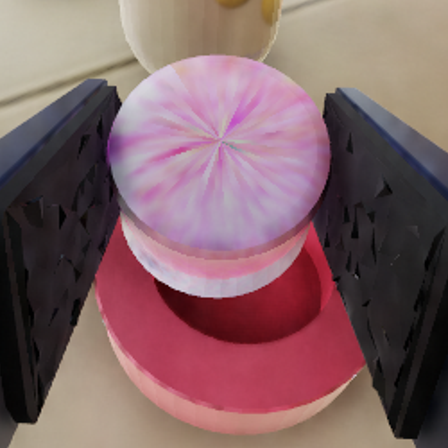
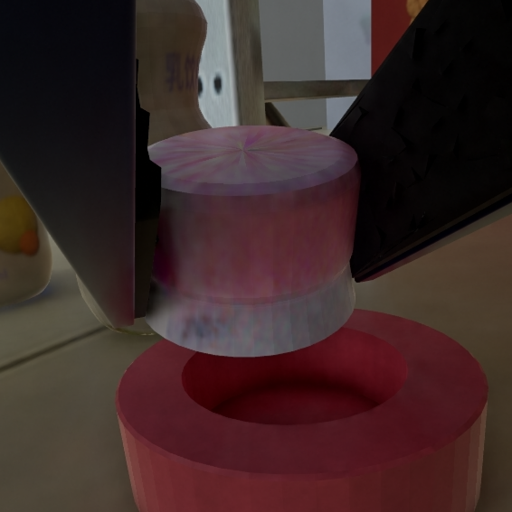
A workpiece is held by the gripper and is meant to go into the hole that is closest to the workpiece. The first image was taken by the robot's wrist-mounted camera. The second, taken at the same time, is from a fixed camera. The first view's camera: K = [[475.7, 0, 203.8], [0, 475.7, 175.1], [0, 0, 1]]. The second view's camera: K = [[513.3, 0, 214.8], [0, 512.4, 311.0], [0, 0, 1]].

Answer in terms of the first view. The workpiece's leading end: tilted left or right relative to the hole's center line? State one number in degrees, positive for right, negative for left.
-1
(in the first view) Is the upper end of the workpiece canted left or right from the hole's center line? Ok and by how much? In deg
Right, 1 degree
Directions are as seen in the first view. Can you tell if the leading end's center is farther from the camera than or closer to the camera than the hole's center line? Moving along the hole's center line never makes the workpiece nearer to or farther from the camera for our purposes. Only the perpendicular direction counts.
Farther
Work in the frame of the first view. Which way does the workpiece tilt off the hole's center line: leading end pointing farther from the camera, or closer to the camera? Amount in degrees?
Farther, 14 degrees
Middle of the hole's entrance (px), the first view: (242, 251)
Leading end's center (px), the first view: (215, 200)
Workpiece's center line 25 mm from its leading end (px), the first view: (221, 141)
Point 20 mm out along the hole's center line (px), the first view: (251, 198)
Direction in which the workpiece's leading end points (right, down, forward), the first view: [-0.01, 0.42, 0.91]
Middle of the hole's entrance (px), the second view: (290, 364)
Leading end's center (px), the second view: (245, 290)
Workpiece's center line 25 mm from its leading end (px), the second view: (243, 152)
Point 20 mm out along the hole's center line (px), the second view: (283, 262)
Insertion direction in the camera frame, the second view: [0.11, 0.94, 0.33]
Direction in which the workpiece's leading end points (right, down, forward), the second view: [0.05, 0.83, 0.55]
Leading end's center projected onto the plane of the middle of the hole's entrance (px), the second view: (252, 366)
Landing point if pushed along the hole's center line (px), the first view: (212, 240)
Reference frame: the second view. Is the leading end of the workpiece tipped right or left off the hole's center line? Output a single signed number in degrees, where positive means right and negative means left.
-4
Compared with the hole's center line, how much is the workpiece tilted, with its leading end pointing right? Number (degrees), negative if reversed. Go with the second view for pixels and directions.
-4
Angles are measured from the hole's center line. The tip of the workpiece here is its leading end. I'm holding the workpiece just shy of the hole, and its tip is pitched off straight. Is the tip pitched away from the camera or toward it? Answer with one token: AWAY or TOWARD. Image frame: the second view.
AWAY
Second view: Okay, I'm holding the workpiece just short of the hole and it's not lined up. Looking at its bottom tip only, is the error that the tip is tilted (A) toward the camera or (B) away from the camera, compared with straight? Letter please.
B
